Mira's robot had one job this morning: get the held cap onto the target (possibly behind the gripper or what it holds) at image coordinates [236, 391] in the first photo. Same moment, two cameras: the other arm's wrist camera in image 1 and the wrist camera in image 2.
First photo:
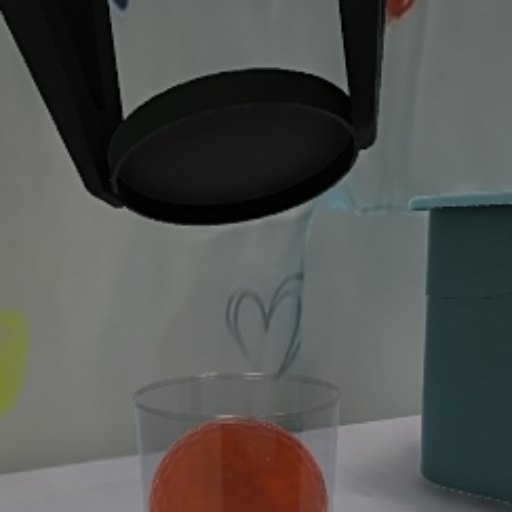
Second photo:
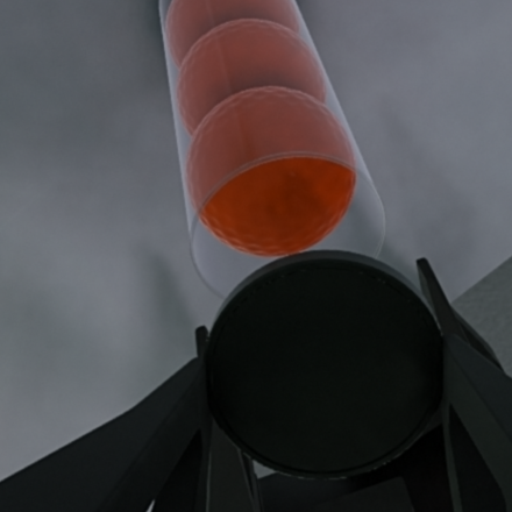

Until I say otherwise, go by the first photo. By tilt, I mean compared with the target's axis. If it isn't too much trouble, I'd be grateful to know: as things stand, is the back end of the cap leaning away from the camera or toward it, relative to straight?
Away
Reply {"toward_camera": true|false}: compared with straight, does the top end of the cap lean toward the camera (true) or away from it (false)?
{"toward_camera": false}
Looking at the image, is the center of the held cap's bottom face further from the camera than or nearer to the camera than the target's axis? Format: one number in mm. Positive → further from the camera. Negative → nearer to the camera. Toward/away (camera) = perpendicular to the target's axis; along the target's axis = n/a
-0.2
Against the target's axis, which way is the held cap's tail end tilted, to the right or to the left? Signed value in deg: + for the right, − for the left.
-6.3
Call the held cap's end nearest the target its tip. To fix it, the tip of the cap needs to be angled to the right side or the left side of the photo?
It needs to be angled to the left side.
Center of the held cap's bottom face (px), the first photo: [235, 174]
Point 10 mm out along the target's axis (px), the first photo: [236, 343]
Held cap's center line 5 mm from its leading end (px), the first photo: [231, 146]
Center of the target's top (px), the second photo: [290, 238]
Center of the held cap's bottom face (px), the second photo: [325, 361]
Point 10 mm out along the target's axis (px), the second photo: [298, 265]
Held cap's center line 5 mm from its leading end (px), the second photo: [325, 373]
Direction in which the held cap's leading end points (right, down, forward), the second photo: [-0.07, -0.26, 0.96]
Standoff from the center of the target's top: 40.3 mm
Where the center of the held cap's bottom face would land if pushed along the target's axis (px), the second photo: [291, 238]
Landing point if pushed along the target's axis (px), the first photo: [237, 391]
